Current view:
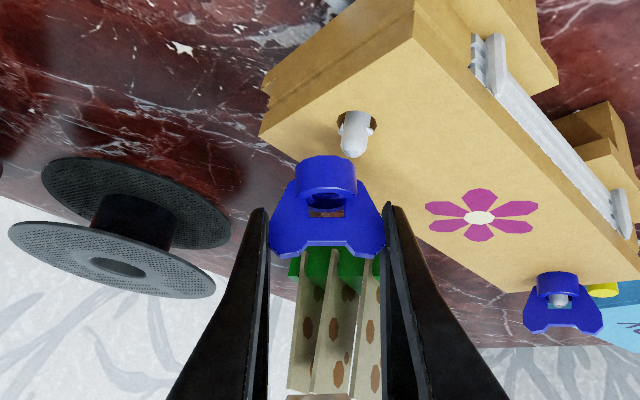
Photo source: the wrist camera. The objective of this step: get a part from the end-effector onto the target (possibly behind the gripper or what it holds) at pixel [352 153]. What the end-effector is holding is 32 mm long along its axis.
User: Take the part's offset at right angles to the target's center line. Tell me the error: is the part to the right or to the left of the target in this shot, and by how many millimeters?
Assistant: To the left, 8.4 millimeters

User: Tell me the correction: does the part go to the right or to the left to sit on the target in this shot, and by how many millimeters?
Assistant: To the right, 8.4 millimeters

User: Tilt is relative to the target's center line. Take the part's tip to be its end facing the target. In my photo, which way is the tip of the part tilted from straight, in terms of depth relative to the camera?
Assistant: Toward the camera

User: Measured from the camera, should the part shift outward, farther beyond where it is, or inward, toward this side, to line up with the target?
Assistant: Inward

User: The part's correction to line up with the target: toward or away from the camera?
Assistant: Toward

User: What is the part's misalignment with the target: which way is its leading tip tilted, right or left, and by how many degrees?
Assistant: Left, 10 degrees

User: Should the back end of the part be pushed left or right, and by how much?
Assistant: Left, 10°
